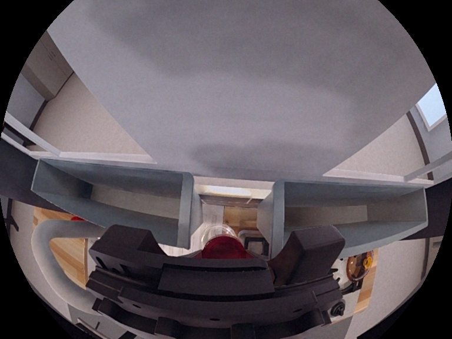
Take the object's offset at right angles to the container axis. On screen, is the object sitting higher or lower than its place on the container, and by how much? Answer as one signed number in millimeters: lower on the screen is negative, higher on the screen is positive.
-10.8 mm
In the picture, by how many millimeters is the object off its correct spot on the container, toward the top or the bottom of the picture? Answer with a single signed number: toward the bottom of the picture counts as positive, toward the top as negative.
+10.8 mm
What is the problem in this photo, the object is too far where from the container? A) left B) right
B
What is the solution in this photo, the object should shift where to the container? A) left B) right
A
